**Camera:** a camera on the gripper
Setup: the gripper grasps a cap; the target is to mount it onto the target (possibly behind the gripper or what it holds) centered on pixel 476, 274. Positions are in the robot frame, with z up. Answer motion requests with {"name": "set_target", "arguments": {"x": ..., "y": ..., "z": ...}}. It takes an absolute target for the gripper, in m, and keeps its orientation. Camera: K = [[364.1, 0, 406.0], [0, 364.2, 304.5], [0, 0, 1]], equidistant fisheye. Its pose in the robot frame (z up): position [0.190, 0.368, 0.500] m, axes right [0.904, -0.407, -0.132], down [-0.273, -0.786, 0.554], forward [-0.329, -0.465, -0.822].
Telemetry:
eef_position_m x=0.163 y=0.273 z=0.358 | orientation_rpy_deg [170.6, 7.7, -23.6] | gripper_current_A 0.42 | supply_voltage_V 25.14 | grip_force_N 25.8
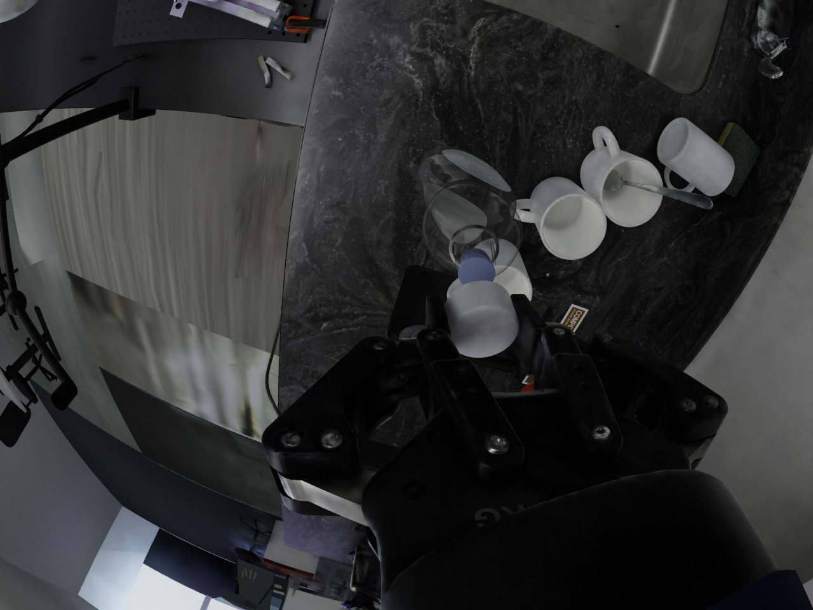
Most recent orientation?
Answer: [170.6, 7.7, -23.6]

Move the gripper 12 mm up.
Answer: {"name": "set_target", "arguments": {"x": 0.163, "y": 0.273, "z": 0.370}}
